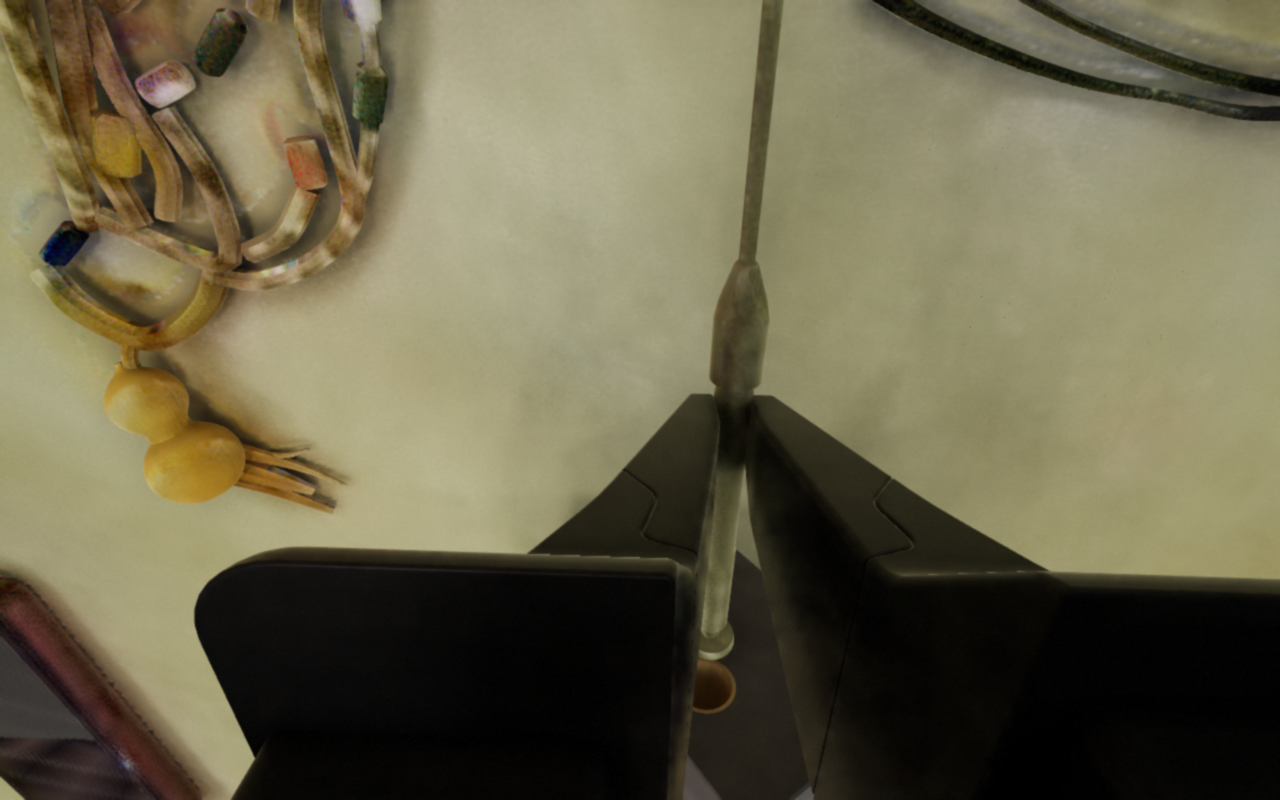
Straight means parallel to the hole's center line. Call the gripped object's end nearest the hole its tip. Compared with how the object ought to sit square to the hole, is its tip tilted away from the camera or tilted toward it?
Away from the camera
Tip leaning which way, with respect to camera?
Away from the camera.
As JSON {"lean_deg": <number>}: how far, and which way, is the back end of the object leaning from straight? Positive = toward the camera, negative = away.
{"lean_deg": 5}
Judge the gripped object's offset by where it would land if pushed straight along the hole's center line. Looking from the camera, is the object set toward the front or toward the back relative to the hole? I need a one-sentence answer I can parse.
It is set toward the back.
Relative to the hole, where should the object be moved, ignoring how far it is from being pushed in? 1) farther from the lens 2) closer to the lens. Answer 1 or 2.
2
